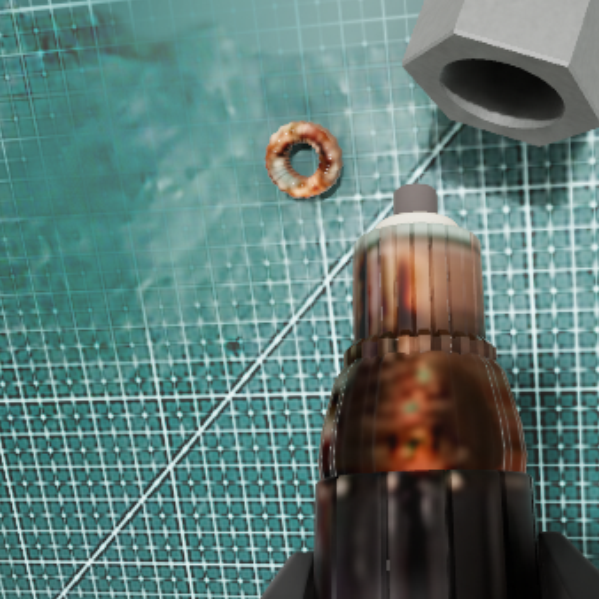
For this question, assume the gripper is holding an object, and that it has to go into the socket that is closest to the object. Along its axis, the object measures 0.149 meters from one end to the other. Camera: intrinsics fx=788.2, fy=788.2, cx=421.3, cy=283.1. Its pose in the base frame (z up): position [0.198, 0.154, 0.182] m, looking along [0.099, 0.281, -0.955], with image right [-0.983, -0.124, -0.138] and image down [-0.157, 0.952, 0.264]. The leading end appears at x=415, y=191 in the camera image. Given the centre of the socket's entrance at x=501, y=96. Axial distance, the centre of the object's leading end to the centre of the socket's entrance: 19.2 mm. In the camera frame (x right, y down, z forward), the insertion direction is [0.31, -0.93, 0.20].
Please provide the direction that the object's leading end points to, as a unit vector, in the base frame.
[0.21, -0.81, -0.55]

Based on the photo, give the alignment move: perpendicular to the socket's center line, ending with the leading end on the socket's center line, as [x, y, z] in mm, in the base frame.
[-7.9, 1.1, 0.3]

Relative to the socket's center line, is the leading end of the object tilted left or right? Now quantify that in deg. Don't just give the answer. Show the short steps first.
Leading end at x=415, y=191
50 mm back along its center line: x=425, y=531
If it were straight, that would be at x=302, y=511
The difference has a component of 121.2 px right
At about 7.27 px/mm, that's 121.2 / 7.27 = 16.7 mm
Its back end leans asin(16.7 / 50) = 20° that way, so its leading end points left
=> left, 20°

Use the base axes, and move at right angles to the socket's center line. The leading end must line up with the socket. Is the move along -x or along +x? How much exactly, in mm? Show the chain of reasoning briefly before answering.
Move right ≈ 7.9 mm, along [-0.98, 0.20, -0.06]
Move to the far side ≈ -0.9 mm, along [0.14, 0.46, -0.87]
x: 7.9 × -0.98 + -0.9 × 0.14 = -7.9 mm
=> -x, 7.9 mm

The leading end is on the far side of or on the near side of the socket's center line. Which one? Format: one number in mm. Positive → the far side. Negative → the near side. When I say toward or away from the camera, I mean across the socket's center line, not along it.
0.9

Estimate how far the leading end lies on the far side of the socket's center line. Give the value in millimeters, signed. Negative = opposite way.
0.9

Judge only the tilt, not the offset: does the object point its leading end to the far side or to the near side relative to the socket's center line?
far side

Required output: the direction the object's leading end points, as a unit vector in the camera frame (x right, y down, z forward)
[-0.03, -0.95, 0.31]

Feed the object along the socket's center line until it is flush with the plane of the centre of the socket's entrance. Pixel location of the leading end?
x=453, y=82
